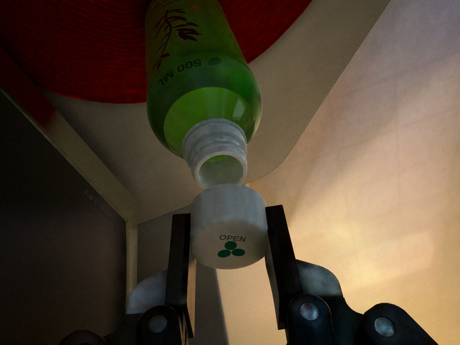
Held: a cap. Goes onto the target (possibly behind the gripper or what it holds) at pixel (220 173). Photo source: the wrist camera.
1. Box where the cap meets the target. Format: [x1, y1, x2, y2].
[100, 50, 310, 260]
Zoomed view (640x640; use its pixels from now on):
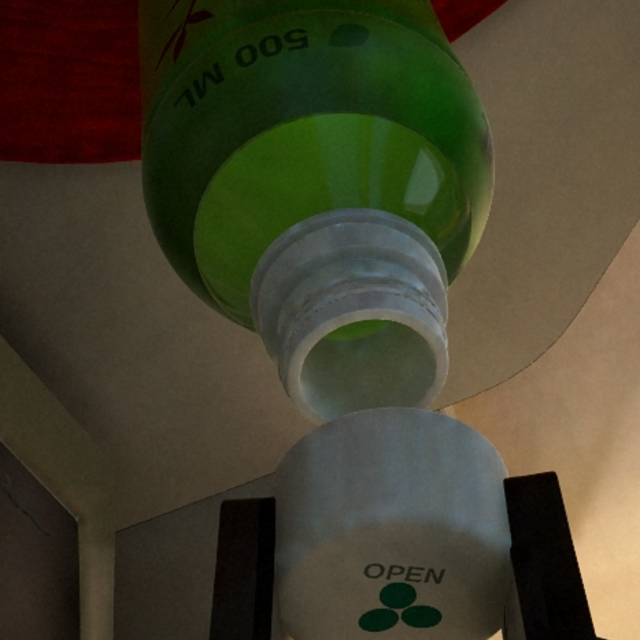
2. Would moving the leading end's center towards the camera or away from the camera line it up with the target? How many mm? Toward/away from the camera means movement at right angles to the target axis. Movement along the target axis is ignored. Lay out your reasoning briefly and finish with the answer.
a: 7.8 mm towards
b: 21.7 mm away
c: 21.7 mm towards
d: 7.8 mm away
Leading end at (389, 488), target at (368, 375)
Gap along the axis ≈ 31.2 mm
Pushed straight on, it lands at (354, 337)
Its miss has a component of 40.2 px towards the camera
Scale that way ≈ 5.17 px/mm
Offset = 40.2 / 5.17 = 7.8 mm
Answer: d
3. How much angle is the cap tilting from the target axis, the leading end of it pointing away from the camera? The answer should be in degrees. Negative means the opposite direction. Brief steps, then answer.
If it were straight, the cap would be seen about 46° from end-on
It's seen about 48° from end-on
Its back end leans 48 - 46 = 2° away from the camera, so its leading end points towards the camera
Answer: -2
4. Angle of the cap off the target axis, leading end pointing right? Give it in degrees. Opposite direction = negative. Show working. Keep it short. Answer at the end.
Leading end at (389, 488)
10 mm back along its center line: (394, 550)
If it were straight, that would be at (403, 547)
The difference has a component of 9.9 px left
At about 8.37 px/mm, that's 9.9 / 8.37 = 1.2 mm
Its back end leans asin(1.2 / 10) = 7° that way, so its leading end points right
Answer: 7
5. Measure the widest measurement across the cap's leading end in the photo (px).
238 px
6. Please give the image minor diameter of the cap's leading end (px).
160 px
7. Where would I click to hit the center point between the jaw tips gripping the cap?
(392, 537)
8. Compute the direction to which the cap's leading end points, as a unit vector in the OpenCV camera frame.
[-0.06, -0.67, 0.74]
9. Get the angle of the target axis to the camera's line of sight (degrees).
41 deg
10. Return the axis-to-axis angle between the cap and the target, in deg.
7 deg
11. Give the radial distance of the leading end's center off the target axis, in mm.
7.8 mm
